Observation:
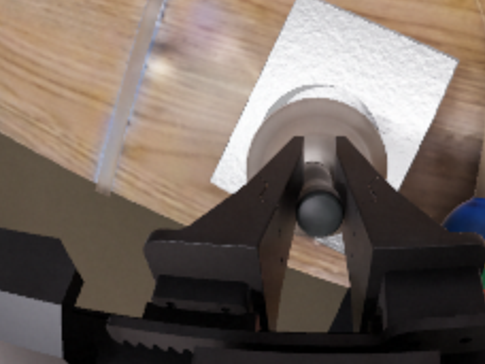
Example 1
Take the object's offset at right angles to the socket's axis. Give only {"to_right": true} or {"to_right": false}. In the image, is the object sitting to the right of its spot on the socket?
{"to_right": true}

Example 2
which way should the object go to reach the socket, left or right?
left

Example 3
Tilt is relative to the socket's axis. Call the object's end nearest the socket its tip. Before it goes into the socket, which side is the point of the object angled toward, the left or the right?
It's angled toward the left.

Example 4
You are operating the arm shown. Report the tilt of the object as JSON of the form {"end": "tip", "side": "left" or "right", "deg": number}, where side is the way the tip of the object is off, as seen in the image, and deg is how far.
{"end": "tip", "side": "left", "deg": 12}

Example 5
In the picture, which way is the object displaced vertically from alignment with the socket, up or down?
Down

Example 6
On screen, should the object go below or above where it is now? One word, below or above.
above

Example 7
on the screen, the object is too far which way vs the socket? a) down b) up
a
